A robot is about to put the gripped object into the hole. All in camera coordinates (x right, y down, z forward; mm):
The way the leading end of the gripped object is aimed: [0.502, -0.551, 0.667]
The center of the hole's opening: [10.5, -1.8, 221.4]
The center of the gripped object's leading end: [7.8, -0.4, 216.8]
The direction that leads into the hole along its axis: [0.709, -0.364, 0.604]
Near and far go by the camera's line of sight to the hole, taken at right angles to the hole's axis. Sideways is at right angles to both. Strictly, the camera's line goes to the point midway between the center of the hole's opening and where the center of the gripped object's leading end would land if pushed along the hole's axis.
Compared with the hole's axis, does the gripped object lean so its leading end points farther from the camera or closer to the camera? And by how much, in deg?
Farther, 6 deg
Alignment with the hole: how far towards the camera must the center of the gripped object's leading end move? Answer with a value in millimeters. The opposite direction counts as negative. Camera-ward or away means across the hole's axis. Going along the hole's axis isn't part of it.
-1.9
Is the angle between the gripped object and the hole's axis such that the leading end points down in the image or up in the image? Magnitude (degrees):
Up, 15 deg
